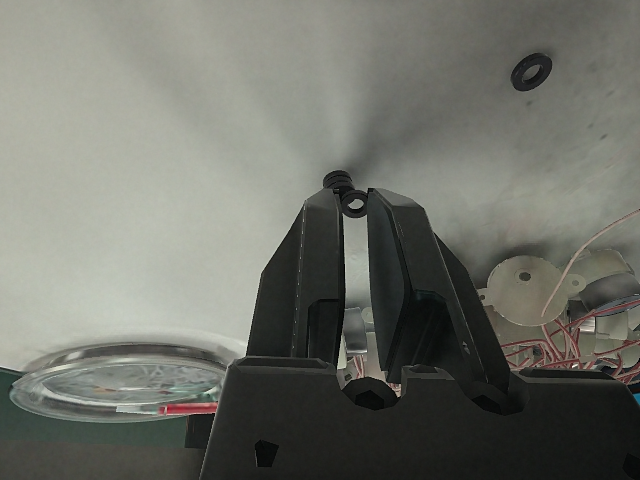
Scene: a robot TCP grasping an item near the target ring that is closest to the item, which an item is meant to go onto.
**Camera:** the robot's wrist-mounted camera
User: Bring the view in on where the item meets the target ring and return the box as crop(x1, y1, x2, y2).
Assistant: crop(290, 150, 390, 250)
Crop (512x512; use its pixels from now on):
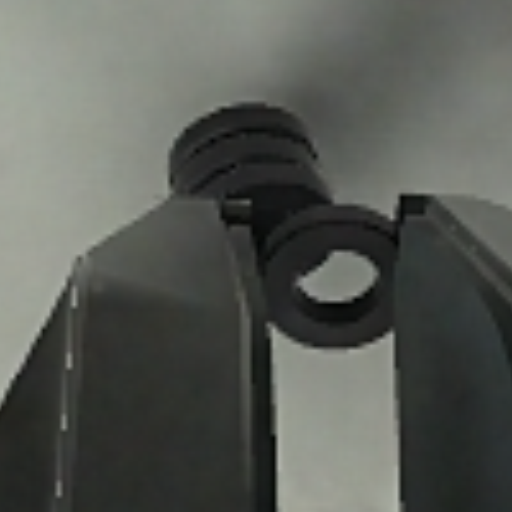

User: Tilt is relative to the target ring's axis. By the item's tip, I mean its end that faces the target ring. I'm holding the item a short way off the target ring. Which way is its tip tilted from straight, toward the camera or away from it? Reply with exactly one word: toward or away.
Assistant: away

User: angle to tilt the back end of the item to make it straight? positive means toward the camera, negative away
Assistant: -15°

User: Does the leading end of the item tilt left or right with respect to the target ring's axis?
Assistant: right

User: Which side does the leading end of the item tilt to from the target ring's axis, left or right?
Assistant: right
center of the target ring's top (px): (265, 241)
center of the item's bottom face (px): (335, 267)
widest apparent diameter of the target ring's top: 155 px
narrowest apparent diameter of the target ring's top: 104 px
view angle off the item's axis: 35 degrees
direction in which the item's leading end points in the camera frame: [0.03, -0.65, 0.76]
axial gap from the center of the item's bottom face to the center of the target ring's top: 3.0 mm
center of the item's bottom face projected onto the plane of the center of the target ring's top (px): (326, 231)
